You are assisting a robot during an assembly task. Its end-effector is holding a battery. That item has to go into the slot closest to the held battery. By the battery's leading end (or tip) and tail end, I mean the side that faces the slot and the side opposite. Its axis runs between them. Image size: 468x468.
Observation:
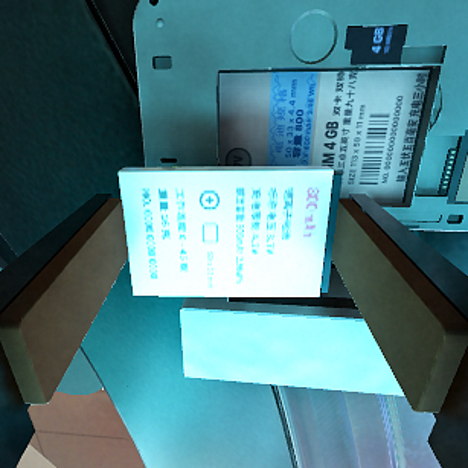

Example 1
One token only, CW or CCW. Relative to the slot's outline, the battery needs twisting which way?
CW

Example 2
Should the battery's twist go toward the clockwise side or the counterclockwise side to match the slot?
clockwise

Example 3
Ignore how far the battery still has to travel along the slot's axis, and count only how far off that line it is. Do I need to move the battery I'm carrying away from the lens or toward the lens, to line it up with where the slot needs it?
I need to move it away from the lens.

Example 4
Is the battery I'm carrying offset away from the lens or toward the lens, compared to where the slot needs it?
It's offset toward the lens.

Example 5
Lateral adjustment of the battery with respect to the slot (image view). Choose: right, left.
Right

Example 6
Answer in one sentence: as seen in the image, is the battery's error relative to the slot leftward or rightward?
Its error is leftward.
